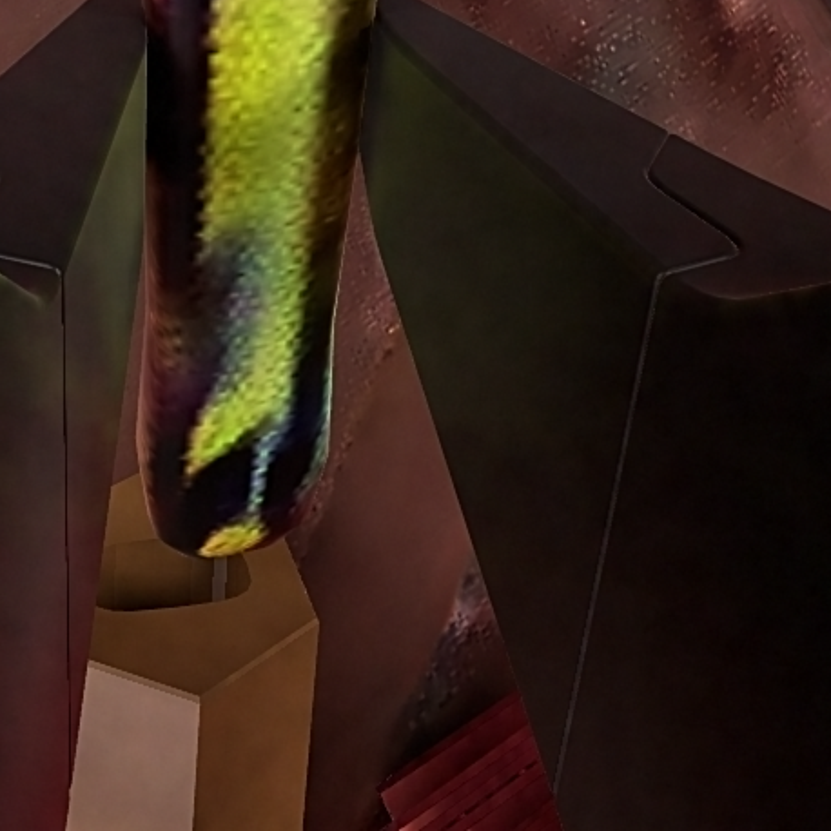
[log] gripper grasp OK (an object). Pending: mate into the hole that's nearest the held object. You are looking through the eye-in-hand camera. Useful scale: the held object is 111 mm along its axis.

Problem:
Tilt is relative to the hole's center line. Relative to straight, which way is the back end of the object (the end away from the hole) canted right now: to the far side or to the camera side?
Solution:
Camera side
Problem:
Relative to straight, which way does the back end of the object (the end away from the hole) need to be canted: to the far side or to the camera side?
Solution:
Far side
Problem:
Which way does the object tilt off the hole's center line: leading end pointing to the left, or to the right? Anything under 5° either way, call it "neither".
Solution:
neither
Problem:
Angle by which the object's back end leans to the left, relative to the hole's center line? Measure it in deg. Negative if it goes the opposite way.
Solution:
0
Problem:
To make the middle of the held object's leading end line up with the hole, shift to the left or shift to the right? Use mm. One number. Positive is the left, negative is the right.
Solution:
+6.7
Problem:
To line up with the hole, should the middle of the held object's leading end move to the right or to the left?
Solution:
left
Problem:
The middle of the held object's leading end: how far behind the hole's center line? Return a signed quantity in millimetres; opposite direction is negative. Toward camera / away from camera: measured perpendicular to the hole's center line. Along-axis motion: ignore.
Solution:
-13.9
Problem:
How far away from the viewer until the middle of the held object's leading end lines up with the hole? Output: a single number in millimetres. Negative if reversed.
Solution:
+13.9
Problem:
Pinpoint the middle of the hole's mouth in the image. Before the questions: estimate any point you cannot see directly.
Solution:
[165, 571]
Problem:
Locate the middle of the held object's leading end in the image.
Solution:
[225, 536]
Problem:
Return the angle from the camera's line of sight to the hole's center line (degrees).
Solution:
50°
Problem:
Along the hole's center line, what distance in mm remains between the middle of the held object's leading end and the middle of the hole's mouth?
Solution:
16.8 mm
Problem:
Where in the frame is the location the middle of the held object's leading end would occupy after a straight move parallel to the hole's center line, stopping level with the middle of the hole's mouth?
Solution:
[217, 667]
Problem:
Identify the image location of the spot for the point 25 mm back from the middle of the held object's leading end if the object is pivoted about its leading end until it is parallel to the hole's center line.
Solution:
[239, 327]
